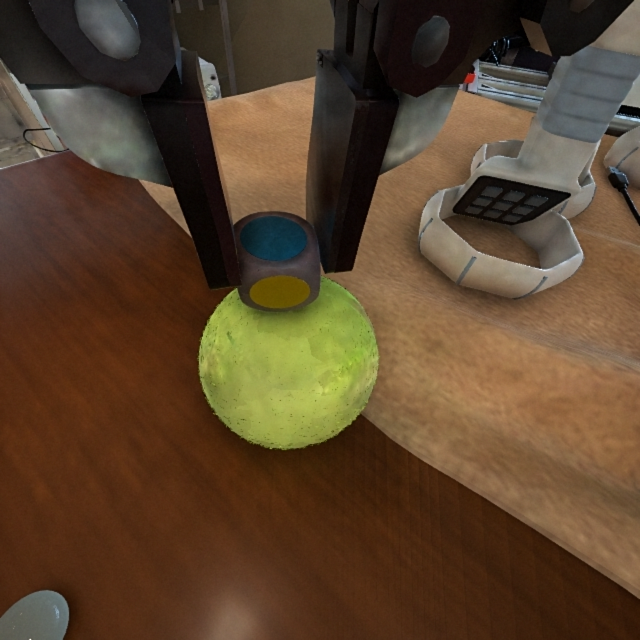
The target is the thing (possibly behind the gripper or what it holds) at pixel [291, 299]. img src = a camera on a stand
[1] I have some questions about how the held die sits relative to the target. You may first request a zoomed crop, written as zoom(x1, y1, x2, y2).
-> zoom(190, 180, 330, 320)
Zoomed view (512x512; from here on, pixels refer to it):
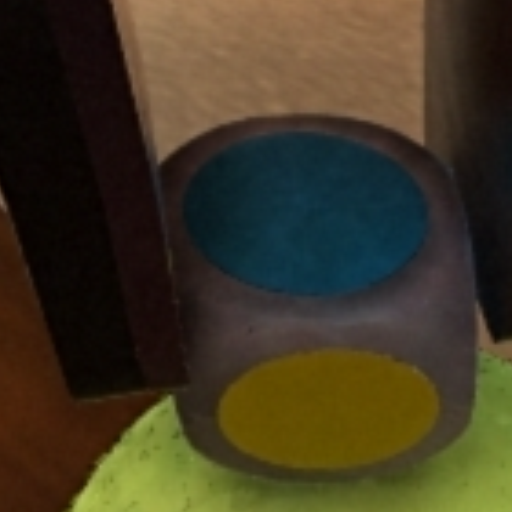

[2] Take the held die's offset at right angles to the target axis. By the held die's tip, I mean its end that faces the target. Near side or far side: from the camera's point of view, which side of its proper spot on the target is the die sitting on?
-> Far side

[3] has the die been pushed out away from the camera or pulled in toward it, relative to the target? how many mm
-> pushed out away from the camera, 2.7 mm
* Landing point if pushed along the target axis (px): x=323, y=411

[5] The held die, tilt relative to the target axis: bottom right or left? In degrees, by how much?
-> 1° left
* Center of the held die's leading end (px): x=322, y=384
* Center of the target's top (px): x=372, y=436

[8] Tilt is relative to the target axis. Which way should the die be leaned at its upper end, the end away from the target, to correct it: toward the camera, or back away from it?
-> Back away from it

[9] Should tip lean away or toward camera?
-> toward
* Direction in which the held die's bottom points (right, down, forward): [-0.10, 0.49, 0.86]
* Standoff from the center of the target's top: 3.1 mm
